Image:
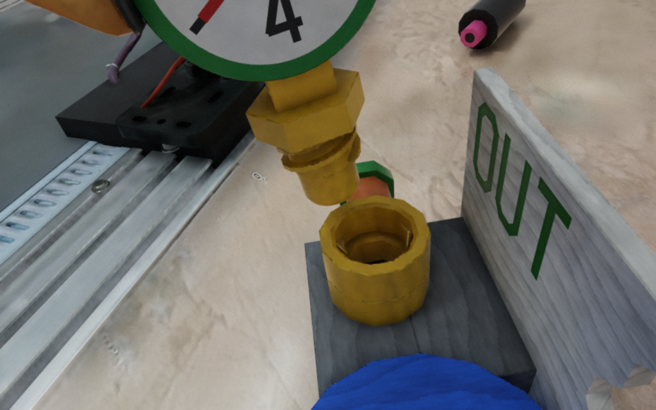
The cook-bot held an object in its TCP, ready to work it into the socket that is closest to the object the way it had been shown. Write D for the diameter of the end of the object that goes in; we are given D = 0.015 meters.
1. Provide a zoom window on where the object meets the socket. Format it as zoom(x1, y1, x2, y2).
zoom(200, 0, 570, 370)
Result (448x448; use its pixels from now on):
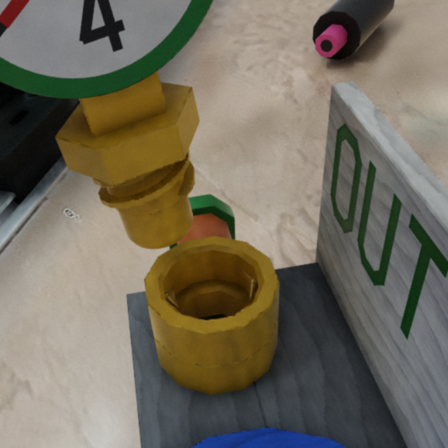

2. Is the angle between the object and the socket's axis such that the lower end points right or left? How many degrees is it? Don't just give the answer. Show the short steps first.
Lower end at (161,230)
30 mm back along its center line: (122,106)
If it were straight, that would be at (142,106)
The difference has a component of 20.8 px left
At about 5.39 px/mm, that's 20.8 / 5.39 = 3.9 mm
Its tail end leans asin(3.9 / 30) = 7° that way, so its lower end points right
Answer: right, 7 degrees

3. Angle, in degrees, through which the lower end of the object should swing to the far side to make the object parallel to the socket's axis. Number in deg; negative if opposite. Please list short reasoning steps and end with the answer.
If it were straight, the object would be seen about 50° from end-on
It's seen about 54° from end-on
Its tail end leans 54 - 50 = 4° to the far side, so its lower end points to the near side
Answer: 4

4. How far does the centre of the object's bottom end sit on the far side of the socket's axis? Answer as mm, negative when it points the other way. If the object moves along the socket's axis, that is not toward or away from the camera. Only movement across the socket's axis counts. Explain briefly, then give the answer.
Lower end at (161,230), socket at (210,279)
Gap along the axis ≈ 10.2 mm
Pushed straight in, it lands at (166,263)
Its miss has a component of 21.2 px to the far side
Scale that way ≈ 3.1 px/mm
Offset = 21.2 / 3.1 = 6.8 mm
Answer: 6.8

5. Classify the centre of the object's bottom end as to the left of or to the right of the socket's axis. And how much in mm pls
left, 9.3 mm

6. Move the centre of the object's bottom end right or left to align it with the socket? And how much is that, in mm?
right, 9.3 mm

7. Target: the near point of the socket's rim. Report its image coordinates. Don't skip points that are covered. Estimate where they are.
(216,317)

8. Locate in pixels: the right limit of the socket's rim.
(260,274)

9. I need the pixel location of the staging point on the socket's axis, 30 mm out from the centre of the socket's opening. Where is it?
(200,167)

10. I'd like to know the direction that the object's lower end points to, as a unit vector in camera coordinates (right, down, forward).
[0.25, 0.75, 0.61]

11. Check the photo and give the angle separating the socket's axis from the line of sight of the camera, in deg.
44 degrees

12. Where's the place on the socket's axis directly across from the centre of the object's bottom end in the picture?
(207,245)
